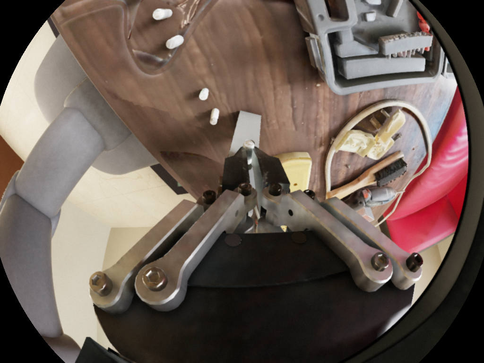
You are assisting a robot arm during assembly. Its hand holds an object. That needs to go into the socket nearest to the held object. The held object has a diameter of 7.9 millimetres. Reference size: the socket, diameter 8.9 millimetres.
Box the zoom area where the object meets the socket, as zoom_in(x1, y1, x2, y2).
zoom_in(200, 120, 300, 220)
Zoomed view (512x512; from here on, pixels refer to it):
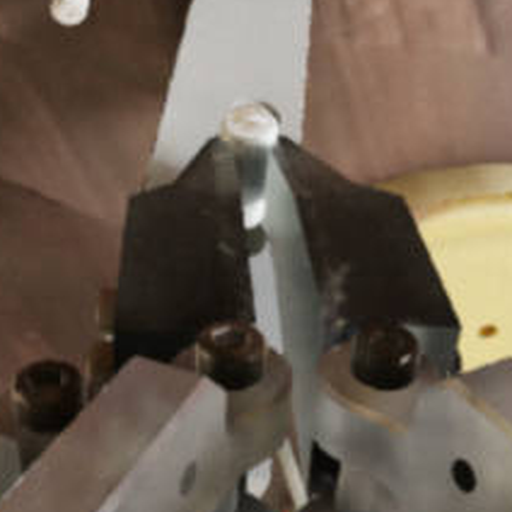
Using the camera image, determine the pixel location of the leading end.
(241, 214)
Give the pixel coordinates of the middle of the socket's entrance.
(238, 234)
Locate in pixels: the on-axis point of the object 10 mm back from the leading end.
(245, 168)
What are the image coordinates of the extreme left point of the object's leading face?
(220, 210)
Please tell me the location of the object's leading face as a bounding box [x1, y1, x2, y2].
[220, 198, 263, 231]
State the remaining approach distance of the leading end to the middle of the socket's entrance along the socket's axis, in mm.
0.5 mm
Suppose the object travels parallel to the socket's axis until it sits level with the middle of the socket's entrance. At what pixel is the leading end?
(241, 217)
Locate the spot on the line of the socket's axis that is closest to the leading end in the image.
(239, 232)
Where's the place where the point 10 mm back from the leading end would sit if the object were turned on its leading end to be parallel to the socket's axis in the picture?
(256, 169)
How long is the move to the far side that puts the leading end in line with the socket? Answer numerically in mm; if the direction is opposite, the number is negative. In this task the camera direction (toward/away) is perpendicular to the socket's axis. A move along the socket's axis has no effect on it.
-3.7
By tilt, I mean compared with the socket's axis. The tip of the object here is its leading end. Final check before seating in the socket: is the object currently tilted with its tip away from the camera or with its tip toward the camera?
It is tilted with its tip 3° away from the camera.
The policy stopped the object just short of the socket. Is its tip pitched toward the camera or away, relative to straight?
Its tip is pitched away from the camera.
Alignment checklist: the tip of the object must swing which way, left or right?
left
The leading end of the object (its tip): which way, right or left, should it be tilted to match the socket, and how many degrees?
Left, 9°
